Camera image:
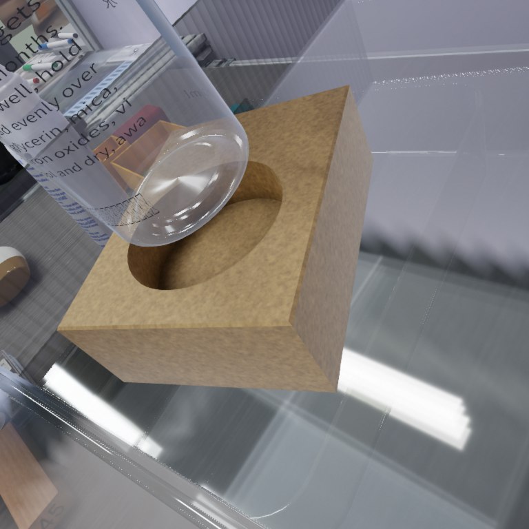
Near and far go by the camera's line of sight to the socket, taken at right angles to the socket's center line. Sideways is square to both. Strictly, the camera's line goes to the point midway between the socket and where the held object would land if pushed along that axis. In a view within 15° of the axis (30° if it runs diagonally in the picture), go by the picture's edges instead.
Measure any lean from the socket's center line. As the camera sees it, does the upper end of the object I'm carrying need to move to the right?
Yes
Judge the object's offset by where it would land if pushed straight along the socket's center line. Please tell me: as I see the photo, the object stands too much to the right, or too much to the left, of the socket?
Too much to the right
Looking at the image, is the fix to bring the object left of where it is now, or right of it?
The fix is to bring it left.
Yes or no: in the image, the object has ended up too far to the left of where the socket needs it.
No
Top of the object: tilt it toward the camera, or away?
Away
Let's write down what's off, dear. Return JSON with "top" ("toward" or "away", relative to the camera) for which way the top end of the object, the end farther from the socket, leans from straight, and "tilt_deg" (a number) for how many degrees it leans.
{"top": "toward", "tilt_deg": 4}
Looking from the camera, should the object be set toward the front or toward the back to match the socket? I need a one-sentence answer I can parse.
It should be set toward the front.
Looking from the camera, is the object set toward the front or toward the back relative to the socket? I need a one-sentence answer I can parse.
It is set toward the back.
